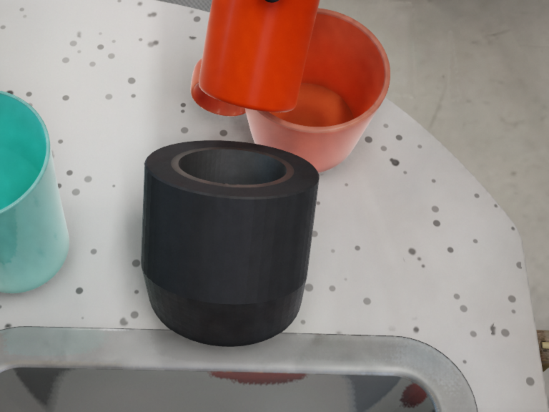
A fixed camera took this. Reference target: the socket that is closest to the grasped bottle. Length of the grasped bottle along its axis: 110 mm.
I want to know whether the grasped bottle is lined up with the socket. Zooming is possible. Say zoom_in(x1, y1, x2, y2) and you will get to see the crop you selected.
zoom_in(80, 0, 350, 270)
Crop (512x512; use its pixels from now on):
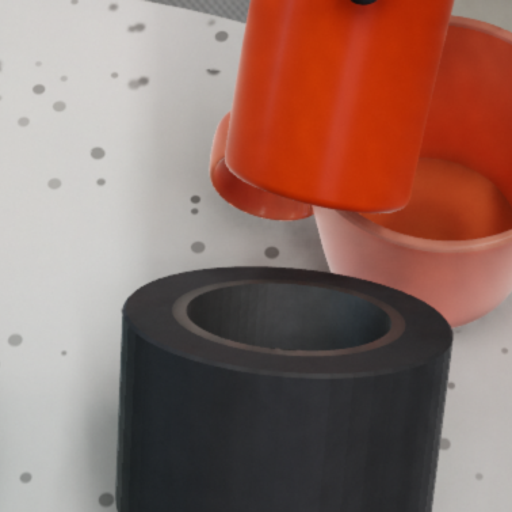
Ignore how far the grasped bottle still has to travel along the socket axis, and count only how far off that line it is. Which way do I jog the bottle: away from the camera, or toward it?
toward
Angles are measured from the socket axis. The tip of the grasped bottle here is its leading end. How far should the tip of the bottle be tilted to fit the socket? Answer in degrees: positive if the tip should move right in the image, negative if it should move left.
+8°
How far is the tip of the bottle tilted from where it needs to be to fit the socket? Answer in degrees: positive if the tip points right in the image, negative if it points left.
-8°
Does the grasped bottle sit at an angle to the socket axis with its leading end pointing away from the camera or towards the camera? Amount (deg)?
towards, 1°
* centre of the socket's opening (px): (289, 314)
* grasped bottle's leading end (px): (315, 186)
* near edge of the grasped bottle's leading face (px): (314, 208)
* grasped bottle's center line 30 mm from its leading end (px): (353, 19)
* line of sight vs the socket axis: 71°
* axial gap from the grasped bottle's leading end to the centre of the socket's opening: 19.0 mm
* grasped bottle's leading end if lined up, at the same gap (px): (298, 208)
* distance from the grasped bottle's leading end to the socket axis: 17.0 mm
